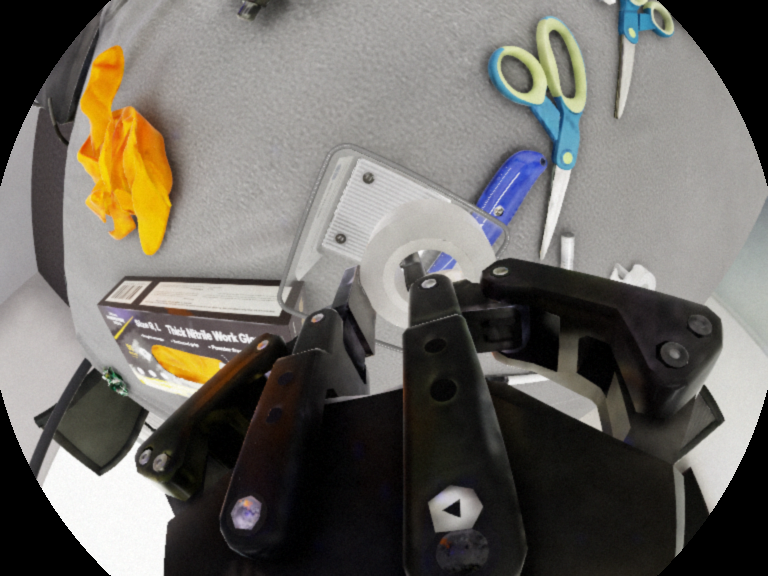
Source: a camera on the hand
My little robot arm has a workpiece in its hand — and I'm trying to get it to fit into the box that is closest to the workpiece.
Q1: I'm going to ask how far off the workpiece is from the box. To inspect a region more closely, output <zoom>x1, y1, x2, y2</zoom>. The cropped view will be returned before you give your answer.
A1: <zoom>110, 30, 540, 460</zoom>
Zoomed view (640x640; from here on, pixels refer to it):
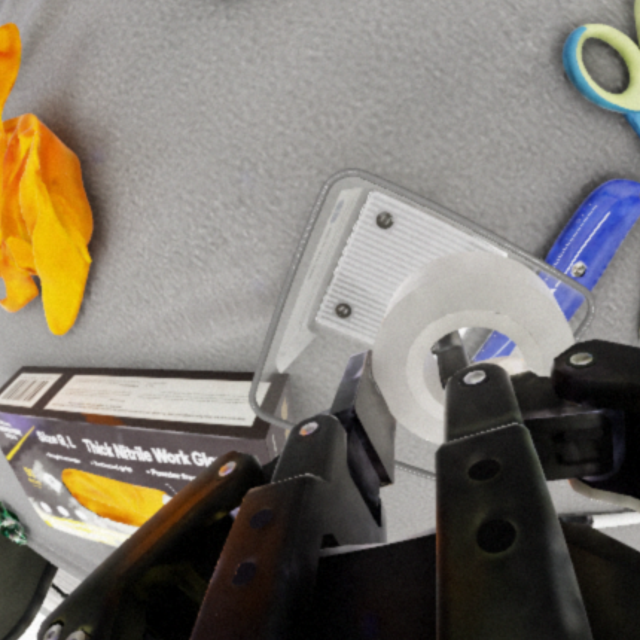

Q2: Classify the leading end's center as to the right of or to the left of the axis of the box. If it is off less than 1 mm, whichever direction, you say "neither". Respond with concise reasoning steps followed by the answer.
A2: Leading end at (473, 339), box at (413, 359)
Gap along the axis ≈ 13.1 mm
Pushed straight in, it lands at (467, 321)
Its miss has a component of 59.4 px to the right
Scale that way ≈ 3.0 px/mm
Offset = 59.4 / 3.0 = 19.8 mm
=> right

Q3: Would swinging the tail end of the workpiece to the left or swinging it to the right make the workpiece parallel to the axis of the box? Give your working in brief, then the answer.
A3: Leading end at (473, 339)
10 mm back along its center line: (474, 356)
If it were straight, that would be at (478, 355)
The difference has a component of 4.6 px to the left
At about 3.58 px/mm, that's 4.6 / 3.58 = 1.3 mm
Its tail end leans asin(1.3 / 10) = 7° that way, so its leading end points to the right
=> right

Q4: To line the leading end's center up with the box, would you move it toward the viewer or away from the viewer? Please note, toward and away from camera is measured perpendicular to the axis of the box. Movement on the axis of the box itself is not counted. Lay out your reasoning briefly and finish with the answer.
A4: Leading end at (473, 339), box at (413, 359)
Gap along the axis ≈ 13.1 mm
Pushed straight in, it lands at (467, 321)
Its miss has a component of 28.2 px toward the viewer
Scale that way ≈ 2.68 px/mm
Offset = 28.2 / 2.68 = 10.5 mm
=> away

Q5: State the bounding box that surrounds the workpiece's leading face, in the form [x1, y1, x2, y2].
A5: [383, 251, 562, 411]

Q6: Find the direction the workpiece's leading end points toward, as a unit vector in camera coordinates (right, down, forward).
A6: [0.11, -0.56, 0.82]
